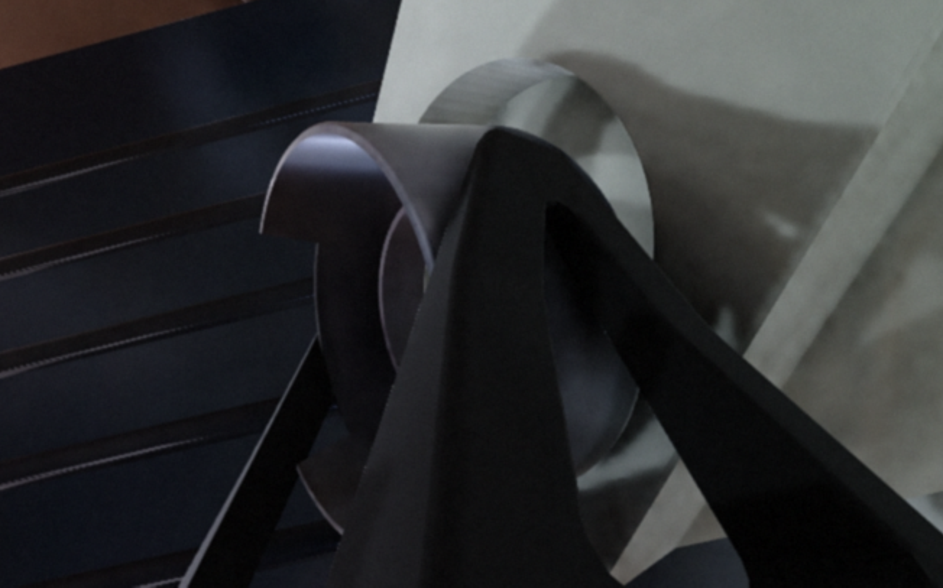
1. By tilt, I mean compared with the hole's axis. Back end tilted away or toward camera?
away
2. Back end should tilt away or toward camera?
toward
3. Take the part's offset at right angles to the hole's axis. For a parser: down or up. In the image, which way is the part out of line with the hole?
down
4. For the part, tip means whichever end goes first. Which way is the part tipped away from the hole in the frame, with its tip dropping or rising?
rising
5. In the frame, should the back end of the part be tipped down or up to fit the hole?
up
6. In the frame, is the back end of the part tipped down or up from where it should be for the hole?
down
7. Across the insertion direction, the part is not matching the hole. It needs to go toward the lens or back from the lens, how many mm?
Back from the lens, 2 mm.
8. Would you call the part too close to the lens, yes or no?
Yes
